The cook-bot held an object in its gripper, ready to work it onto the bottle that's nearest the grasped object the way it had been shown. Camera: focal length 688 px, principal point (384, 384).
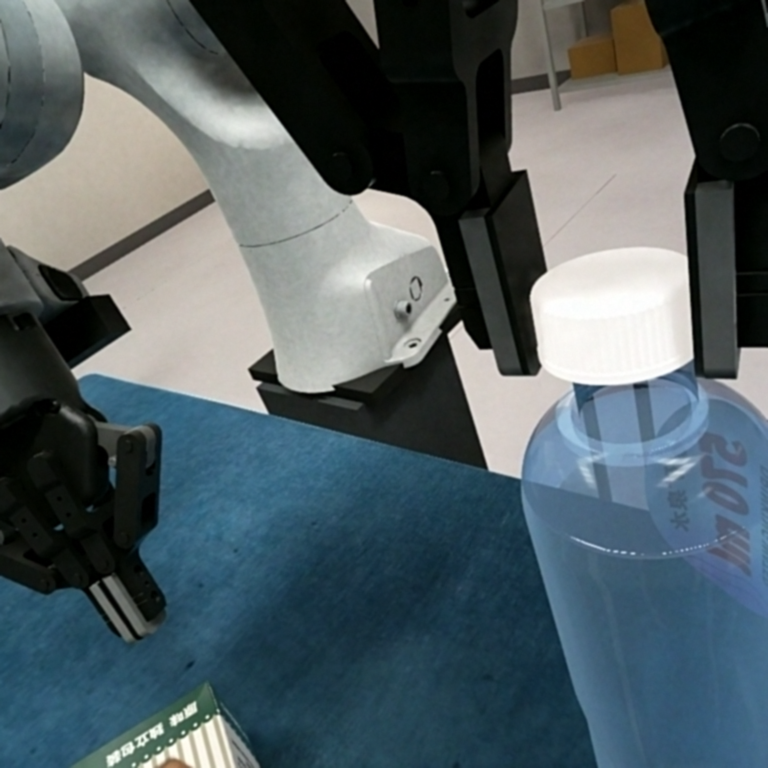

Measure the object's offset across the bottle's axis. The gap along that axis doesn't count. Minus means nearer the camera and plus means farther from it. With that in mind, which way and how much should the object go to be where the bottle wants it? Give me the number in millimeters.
+2.1 mm
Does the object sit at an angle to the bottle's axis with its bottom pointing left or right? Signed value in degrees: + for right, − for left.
-1
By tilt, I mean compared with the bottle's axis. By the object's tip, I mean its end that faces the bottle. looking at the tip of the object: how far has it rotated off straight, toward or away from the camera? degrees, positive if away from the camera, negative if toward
-5°
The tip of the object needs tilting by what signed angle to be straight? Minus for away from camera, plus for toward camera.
-5°
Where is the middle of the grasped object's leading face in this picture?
(618, 344)
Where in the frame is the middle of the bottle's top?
(628, 405)
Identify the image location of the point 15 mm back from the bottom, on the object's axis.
(609, 276)
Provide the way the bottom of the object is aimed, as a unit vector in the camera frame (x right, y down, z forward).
[0.27, 0.85, 0.45]
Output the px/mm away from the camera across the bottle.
2.8
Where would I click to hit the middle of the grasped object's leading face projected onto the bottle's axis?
(618, 338)
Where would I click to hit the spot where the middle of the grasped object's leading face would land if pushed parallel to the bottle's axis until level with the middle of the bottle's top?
(628, 411)
